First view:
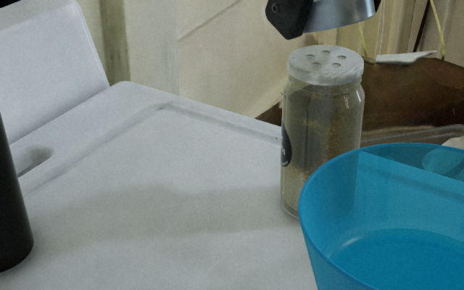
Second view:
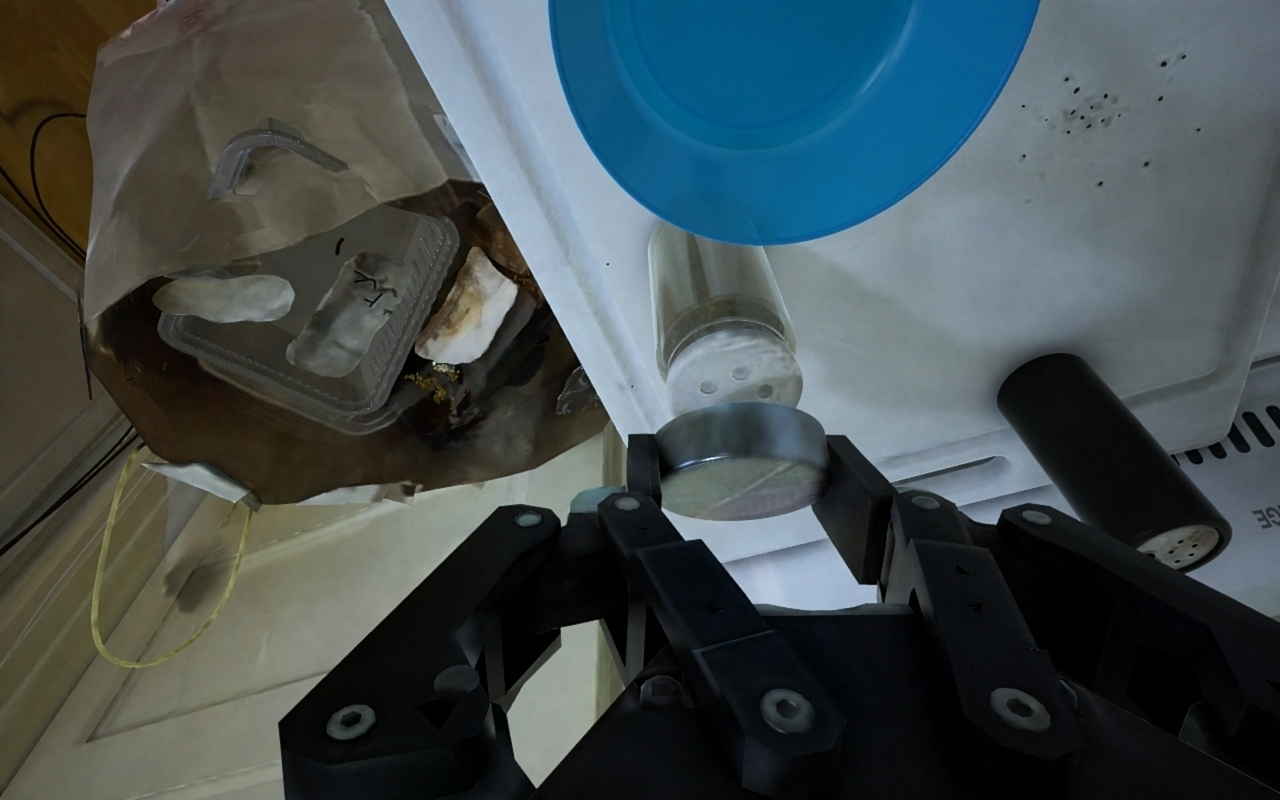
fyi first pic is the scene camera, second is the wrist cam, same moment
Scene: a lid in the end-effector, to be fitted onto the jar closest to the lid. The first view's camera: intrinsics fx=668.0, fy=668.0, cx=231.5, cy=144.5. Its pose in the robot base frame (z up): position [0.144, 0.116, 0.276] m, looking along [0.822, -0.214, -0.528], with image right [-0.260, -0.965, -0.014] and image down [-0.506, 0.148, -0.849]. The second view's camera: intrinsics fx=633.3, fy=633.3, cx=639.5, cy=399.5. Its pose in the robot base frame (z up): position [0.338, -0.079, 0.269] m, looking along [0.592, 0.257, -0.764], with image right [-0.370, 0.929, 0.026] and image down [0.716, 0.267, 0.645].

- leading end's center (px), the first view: [330, 24]
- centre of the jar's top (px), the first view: [325, 59]
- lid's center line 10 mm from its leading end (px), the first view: [326, 4]
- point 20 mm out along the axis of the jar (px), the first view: [328, 21]
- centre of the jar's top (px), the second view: [734, 396]
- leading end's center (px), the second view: [736, 442]
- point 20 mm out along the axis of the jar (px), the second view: [745, 446]
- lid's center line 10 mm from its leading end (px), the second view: [739, 478]
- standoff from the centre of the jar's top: 18.0 mm
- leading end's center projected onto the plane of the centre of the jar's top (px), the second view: [727, 397]
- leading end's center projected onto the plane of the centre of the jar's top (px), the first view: [328, 57]
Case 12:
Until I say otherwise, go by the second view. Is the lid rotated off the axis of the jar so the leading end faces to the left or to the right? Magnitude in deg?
5.7 degrees right
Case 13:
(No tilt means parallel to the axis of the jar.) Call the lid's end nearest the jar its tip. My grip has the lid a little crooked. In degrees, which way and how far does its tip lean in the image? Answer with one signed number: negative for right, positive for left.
-5.7°
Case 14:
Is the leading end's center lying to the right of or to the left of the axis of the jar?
left
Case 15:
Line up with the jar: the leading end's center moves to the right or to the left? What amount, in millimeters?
2.2 mm right
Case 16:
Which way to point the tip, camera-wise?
Away from the camera.
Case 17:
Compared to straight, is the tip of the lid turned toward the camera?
Yes
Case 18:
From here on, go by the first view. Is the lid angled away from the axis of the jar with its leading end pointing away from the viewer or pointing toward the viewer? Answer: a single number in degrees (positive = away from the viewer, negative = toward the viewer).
-15.3
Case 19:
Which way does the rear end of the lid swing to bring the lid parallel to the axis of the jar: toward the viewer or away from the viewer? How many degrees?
15.3 degrees toward
